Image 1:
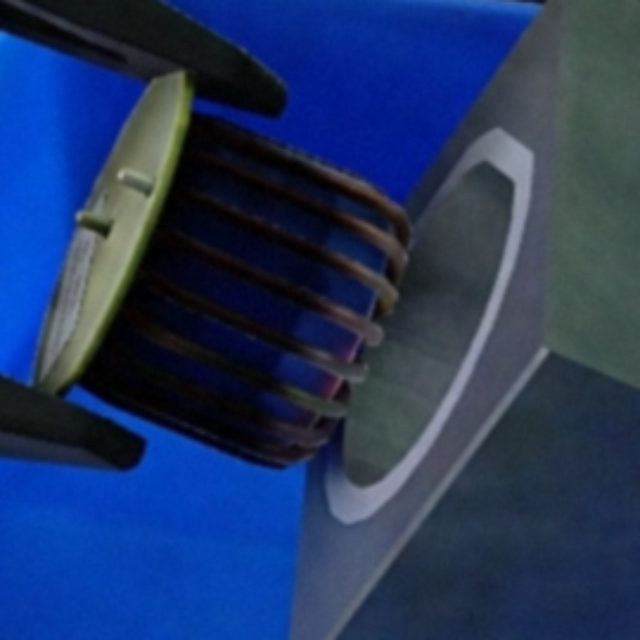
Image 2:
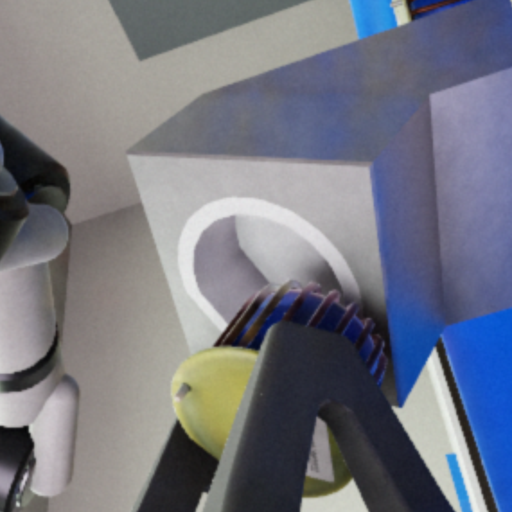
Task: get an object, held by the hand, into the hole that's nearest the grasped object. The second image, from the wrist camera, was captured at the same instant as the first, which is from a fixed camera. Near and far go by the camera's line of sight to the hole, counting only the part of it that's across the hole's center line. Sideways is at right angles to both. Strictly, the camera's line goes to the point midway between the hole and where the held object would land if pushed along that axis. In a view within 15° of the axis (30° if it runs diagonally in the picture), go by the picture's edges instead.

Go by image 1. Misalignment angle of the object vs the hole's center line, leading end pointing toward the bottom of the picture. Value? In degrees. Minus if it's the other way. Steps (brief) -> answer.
Leading end at x=357, y=335
20 mm back along its center line: x=168, y=257
If it were straight, that would be at x=171, y=255
The difference has a component of 2.9 px toward the bottom of the picture
At about 10.43 px/mm, that's 2.9 / 10.43 = 0.3 mm
Its tail end leans asin(0.3 / 20) = 1° that way, so its leading end points toward the top of the picture
Final answer: -1
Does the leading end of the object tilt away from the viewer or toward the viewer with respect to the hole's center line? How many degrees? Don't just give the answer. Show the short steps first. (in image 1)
If it were straight, the object would be seen about 75° from end-on
It's seen about 78° from end-on
Its tail end leans 78 - 75 = 3° away from the viewer, so its leading end points toward the viewer
Final answer: 3 degrees toward
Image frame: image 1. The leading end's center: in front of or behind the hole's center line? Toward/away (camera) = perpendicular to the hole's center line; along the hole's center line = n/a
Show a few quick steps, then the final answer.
Image 1: leading end at x=357, y=335, hole at x=427, y=318
Image 2: leading end at x=318, y=334, hole at x=266, y=291
Let g be the gap along the axis, d the offset away from image 1's camera, and s the offset downward in image 1
s ≈ 4.1 mm
In image 1 it looks 5.5 mm out along the axis: 0.96 g + 0.27 d = 5.5
In image 2 it looks 13.3 mm across the axis (right is positive): 0.99 d + 0.15 s = 13.3
Solving: g = 2.1 mm, d = 12.8 mm
Final answer: behind
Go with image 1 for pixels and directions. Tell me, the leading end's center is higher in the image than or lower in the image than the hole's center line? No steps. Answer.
lower
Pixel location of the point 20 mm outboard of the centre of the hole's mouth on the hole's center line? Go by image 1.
x=237, y=236
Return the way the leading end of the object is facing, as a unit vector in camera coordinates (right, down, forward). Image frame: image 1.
[0.92, 0.38, 0.14]
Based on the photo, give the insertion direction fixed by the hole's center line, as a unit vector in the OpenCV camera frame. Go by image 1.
[0.90, 0.38, 0.19]
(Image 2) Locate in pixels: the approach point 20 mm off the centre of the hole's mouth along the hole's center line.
x=215, y=352
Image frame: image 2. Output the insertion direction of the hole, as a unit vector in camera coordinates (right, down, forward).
[0.44, -0.60, 0.66]
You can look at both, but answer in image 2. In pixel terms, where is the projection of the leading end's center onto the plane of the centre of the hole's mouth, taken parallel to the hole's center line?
x=322, y=328
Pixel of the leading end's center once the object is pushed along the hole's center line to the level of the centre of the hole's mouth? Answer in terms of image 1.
x=377, y=343
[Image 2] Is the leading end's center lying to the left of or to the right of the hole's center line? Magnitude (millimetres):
13.4 mm right
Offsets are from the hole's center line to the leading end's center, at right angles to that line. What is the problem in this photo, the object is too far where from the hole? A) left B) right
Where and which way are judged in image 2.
B
